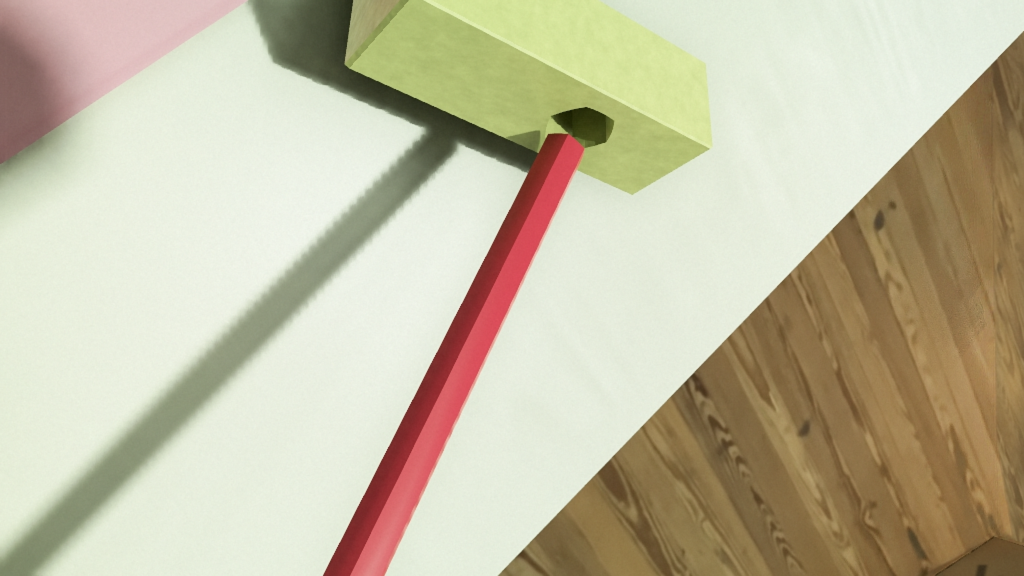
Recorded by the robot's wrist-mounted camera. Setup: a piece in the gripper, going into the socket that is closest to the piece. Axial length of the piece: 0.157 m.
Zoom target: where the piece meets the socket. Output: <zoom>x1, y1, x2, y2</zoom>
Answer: <zoom>430, 50, 640, 260</zoom>
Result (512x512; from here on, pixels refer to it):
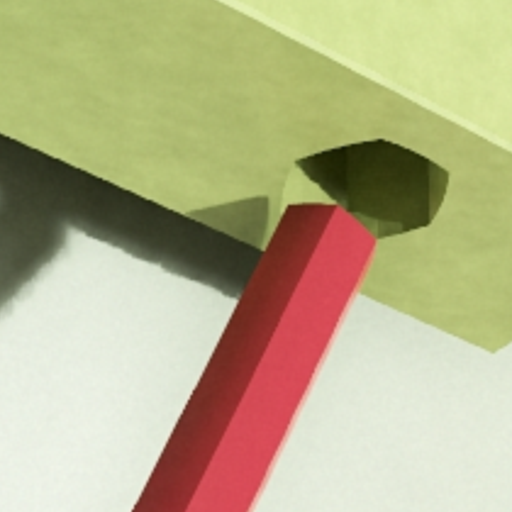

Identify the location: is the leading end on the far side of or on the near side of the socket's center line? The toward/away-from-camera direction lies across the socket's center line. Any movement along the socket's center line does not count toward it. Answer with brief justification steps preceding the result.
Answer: Leading end at x=327, y=239, socket at x=364, y=193
Gap along the axis ≈ 3.1 mm
Pushed straight in, it lands at x=327, y=206
Its miss has a component of 12.5 px to the far side
Scale that way ≈ 7.51 px/mm
Offset = 12.5 / 7.51 = 1.7 mm
=> Far side

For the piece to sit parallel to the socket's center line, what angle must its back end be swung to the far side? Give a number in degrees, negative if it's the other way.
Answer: +8

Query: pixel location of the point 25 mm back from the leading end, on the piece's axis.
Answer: x=207, y=483

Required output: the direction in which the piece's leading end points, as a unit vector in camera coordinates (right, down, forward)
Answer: [0.38, -0.79, 0.49]
